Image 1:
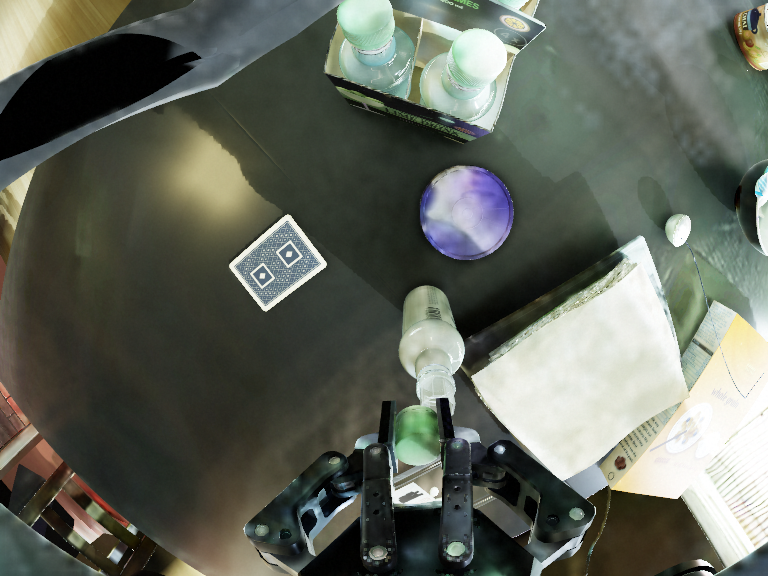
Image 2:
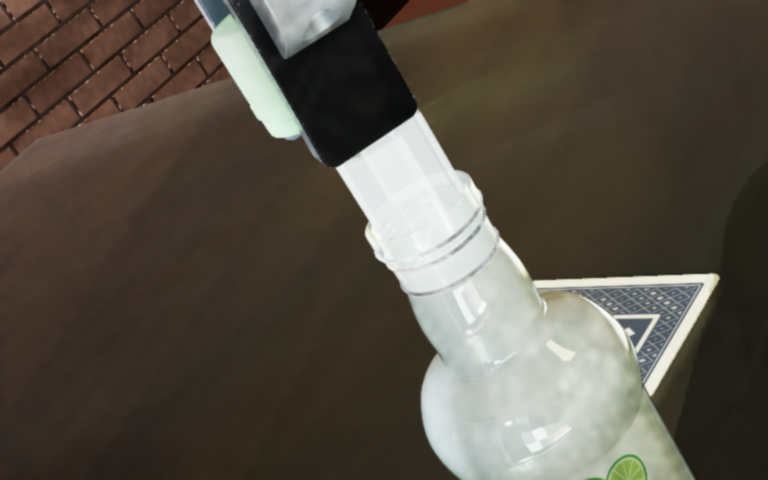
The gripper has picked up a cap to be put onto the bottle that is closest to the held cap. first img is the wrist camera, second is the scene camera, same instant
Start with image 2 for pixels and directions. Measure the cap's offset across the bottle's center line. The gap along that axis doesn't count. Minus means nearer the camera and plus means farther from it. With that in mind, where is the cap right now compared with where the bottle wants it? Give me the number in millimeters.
+11.5 mm
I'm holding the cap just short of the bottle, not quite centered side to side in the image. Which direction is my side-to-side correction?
Rightward.
